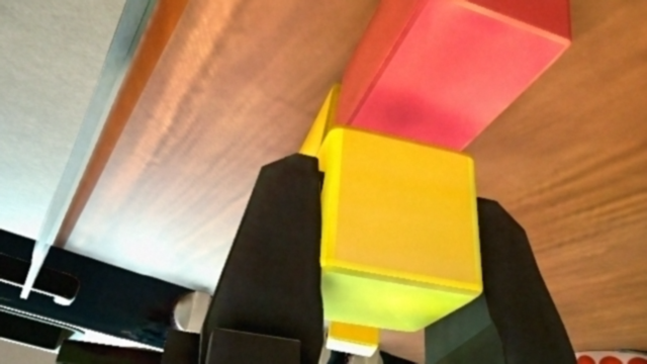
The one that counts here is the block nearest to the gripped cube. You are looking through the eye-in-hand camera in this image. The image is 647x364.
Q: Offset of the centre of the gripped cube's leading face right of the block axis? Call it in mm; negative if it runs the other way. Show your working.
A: Leading end at [379, 171], block at [426, 111]
Gap along the axis ≈ 15.6 mm
Pushed straight on, it lands at [388, 113]
Its miss has a component of 38.1 px left
Scale that way ≈ 4.5 px/mm
Offset = 38.1 / 4.5 = 8.5 mm
So: -8.5
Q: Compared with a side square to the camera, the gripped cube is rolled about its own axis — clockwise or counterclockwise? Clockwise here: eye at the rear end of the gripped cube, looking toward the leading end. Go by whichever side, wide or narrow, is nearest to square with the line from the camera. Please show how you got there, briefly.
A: Across its leading end, its midline runs from [312, 157] to [443, 185]
Square to the camera, that would run from [310, 170] to [450, 173]
So it's rolled about 20° clockwise
So: Clockwise
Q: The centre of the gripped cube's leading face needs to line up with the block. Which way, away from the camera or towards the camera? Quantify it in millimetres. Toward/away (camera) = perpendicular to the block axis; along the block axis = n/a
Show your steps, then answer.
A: Leading end at [379, 171], block at [426, 111]
Gap along the axis ≈ 15.6 mm
Pushed straight on, it lands at [388, 113]
Its miss has a component of 6.0 px away from the camera
Scale that way ≈ 2.73 px/mm
Offset = 6.0 / 2.73 = 2.2 mm
So: 2.2 mm towards
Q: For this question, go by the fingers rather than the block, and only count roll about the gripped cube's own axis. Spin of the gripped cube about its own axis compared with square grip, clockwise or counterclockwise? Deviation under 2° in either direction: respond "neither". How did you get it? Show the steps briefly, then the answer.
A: Across its leading end, its midline runs from [312, 157] to [443, 185]
Square in the fingers, that would run from [312, 156] to [442, 186]
So it's rolled about 1° counterclockwise
So: neither
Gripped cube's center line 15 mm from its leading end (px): [378, 236]
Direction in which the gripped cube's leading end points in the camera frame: [0.07, -0.86, 0.50]
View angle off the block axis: 52°
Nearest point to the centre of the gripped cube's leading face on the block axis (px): [420, 171]
